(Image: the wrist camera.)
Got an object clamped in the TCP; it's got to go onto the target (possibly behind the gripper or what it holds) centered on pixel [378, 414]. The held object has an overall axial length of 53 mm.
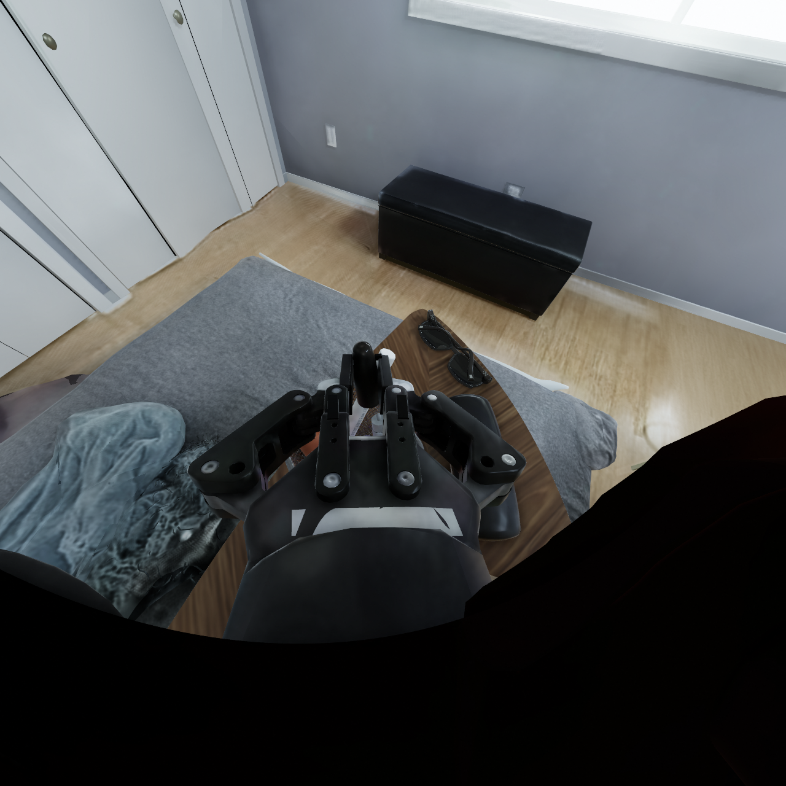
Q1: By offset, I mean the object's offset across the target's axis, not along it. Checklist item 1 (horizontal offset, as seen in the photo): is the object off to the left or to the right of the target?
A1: Left
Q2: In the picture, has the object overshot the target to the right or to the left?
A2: It has overshot to the left.
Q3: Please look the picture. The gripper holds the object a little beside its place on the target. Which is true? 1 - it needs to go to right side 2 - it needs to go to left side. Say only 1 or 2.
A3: 1
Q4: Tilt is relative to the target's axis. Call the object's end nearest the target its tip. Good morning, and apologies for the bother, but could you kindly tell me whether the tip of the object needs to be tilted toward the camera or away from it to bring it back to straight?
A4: Away
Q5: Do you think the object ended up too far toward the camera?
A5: Yes
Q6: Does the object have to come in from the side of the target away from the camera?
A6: No
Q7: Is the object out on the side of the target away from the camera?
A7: No
